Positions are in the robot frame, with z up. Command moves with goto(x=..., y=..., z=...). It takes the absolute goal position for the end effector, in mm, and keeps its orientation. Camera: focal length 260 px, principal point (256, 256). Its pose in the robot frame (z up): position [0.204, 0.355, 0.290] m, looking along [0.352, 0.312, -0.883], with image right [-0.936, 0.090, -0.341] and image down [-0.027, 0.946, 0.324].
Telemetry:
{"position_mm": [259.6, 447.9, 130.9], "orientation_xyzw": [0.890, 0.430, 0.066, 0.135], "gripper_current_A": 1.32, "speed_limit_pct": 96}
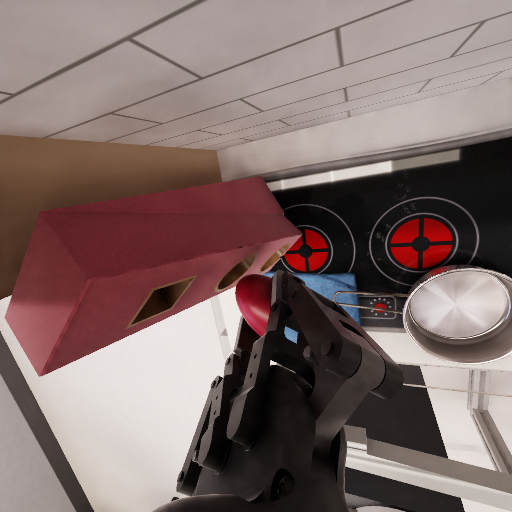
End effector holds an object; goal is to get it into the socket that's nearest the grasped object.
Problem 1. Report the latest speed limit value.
96%
